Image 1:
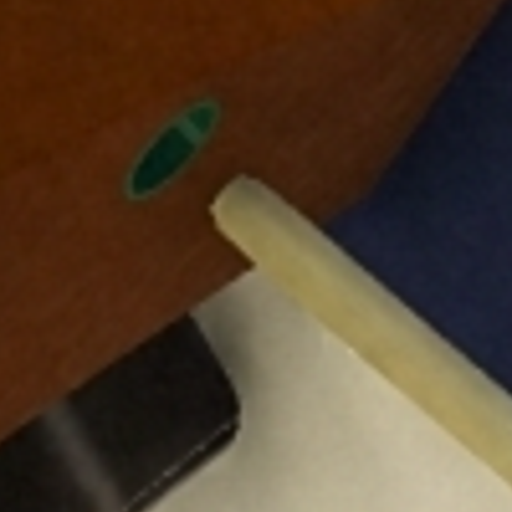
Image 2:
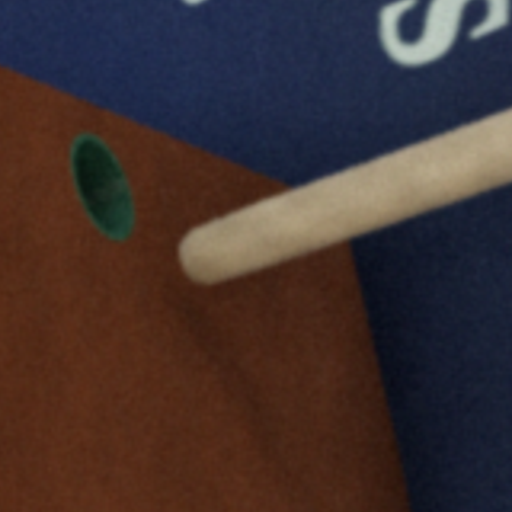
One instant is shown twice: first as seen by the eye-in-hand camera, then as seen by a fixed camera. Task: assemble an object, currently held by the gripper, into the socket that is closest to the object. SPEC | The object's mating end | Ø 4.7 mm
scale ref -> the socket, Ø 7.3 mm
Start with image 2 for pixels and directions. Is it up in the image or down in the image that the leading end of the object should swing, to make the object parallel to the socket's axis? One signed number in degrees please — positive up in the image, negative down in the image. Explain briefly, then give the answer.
Leading end at (189, 261)
10 mm back along its center line: (310, 218)
If it were straight, that would be at (305, 216)
The difference has a component of 3.9 px down in the image
At about 13.75 px/mm, that's 3.9 / 13.75 = 0.3 mm
Its back end leans asin(0.3 / 10) = 2° that way, so its leading end points up in the image
So: -2
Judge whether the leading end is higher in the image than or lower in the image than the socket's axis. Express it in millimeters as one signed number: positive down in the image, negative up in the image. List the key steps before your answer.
Leading end at (189, 261), socket at (103, 187)
Gap along the axis ≈ 2.3 mm
Pushed straight in, it lands at (164, 271)
Its miss has a component of 101.0 px down in the image
Scale that way ≈ 13.47 px/mm
Offset = 101.0 / 13.47 = 7.5 mm
So: 7.5
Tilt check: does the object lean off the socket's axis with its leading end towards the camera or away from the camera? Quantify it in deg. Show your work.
If it were straight, the object would be seen about 65° from end-on
It's seen about 69° from end-on
Its back end leans 69 - 65 = 4° away from the camera, so its leading end points towards the camera
So: Towards, 4°
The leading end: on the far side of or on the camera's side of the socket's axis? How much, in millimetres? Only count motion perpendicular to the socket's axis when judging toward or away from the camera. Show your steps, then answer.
Image 2: leading end at (189, 261), socket at (103, 187)
Image 1: leading end at (227, 193), socket at (172, 150)
Let g be the gap along the axis, d the offset away from image 2's camera, and s the offset downward in image 2
s ≈ 7.5 mm
In image 2 it looks 3.9 mm out along the axis: 0.9 g + 0.44 d - 0.01 s = 3.9
In image 1 it looks -0.5 mm across the axis (down is positive): -0.89 d + 0.46 s = -0.5
Solving: g = 2.2 mm, d = 4.4 mm
So: Far side, 4.4 mm
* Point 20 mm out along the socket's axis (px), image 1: (383, 358)
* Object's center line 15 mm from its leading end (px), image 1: (383, 331)
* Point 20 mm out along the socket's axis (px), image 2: (344, 84)
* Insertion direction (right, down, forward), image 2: [-0.82, 0.25, 0.52]
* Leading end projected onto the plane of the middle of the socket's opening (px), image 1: (205, 172)
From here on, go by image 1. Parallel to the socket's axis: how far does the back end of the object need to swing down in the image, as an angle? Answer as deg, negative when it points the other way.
3
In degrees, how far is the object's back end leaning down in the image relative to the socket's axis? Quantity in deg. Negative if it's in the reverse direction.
-3
